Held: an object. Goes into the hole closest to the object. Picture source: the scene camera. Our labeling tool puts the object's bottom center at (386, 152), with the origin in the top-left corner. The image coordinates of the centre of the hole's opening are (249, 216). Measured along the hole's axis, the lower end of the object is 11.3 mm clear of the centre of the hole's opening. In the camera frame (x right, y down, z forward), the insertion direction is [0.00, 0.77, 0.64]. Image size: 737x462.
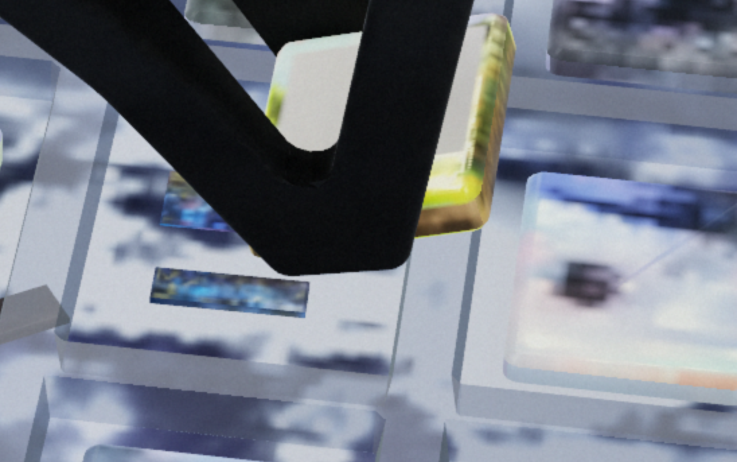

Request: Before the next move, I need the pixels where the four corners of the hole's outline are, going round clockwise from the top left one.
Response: (114, 66), (436, 99), (393, 377), (51, 340)
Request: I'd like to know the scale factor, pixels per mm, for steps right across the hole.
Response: 9.1
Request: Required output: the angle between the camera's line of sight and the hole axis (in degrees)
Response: 49°
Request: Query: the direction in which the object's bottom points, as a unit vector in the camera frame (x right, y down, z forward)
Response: [0.30, 0.77, 0.57]
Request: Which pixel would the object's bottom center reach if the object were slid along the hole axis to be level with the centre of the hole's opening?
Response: (382, 231)
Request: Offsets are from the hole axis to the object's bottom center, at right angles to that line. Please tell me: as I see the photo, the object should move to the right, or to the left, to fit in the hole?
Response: To the left
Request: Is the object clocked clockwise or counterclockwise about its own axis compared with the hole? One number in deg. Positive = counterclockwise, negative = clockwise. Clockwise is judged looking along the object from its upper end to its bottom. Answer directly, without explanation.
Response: 0
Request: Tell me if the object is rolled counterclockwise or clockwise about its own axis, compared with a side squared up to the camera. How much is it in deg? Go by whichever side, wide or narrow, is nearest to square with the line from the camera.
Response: Clockwise, 18°
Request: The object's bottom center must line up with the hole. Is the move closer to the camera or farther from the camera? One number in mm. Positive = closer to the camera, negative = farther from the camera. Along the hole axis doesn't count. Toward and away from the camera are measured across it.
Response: -1
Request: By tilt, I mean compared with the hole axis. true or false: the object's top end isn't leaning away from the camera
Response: false
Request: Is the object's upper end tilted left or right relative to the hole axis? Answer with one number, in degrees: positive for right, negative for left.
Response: -18
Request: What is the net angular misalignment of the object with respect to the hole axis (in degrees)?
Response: 18°
